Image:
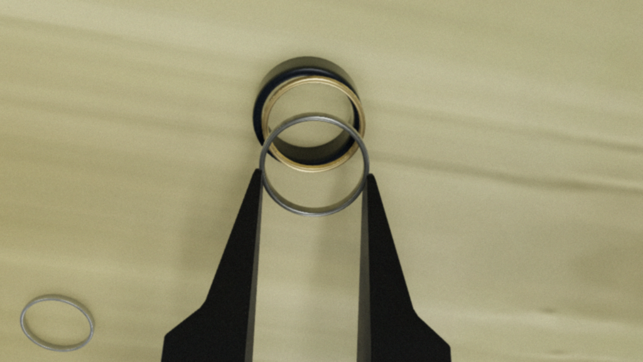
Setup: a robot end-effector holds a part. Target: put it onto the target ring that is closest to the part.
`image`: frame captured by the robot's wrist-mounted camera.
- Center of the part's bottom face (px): (314, 163)
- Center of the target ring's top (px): (313, 127)
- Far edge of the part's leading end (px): (316, 211)
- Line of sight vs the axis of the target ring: 24°
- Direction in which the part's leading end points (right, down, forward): [-0.01, -0.42, 0.91]
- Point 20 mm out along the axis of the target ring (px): (316, 174)
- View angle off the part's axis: 23°
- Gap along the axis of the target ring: 10.5 mm
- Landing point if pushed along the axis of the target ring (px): (313, 139)

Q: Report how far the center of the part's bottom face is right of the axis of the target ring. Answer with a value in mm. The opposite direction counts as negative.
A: -0.3

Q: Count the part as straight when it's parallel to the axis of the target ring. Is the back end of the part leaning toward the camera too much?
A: Yes

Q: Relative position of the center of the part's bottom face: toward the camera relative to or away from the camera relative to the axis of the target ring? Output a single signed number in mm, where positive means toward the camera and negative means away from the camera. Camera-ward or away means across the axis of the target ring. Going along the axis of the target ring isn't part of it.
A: -2.8

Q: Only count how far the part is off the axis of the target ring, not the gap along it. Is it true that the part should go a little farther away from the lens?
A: No
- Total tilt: 5°
